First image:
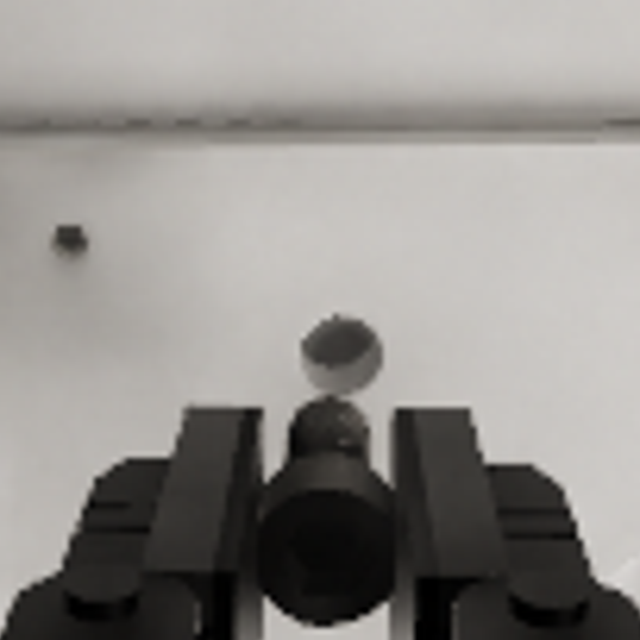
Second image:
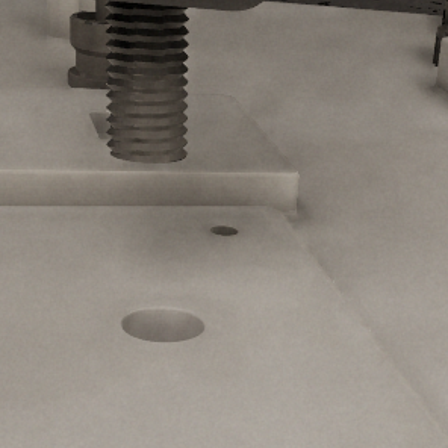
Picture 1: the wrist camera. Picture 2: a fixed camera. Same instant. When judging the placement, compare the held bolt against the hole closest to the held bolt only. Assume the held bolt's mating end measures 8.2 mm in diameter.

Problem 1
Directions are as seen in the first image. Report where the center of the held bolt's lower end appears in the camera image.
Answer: (328, 434)
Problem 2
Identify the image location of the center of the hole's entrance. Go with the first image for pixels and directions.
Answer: (341, 356)
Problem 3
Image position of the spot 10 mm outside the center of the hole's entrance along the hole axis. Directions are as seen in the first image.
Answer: (349, 387)
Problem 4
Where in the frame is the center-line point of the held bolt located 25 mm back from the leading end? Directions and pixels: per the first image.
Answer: (326, 542)
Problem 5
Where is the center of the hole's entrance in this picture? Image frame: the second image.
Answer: (163, 323)
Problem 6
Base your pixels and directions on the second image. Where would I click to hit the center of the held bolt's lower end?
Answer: (147, 154)
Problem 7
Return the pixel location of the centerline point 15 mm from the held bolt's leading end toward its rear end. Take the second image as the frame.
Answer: (147, 10)
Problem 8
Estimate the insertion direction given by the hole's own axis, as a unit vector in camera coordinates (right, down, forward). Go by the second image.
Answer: [-0.15, 0.90, 0.41]
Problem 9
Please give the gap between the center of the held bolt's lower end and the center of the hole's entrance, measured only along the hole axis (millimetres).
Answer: 18.9 mm
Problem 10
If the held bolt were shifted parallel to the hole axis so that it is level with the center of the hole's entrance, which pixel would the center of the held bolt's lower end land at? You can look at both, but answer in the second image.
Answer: (144, 313)
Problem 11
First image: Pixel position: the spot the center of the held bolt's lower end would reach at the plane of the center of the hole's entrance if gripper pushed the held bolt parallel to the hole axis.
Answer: (314, 371)
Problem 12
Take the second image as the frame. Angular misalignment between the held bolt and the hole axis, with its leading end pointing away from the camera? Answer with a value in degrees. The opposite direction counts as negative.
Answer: -5
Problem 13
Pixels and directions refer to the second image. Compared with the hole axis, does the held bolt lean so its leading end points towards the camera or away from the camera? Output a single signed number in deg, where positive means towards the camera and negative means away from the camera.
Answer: 5
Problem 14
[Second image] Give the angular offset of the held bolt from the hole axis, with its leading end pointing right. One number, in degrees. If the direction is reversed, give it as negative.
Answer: 1
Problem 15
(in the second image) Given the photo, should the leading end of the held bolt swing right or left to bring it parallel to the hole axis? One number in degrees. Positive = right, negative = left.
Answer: -1
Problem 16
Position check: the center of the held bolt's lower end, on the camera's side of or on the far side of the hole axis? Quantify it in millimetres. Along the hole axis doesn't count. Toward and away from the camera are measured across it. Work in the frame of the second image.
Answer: Far side, 2.5 mm
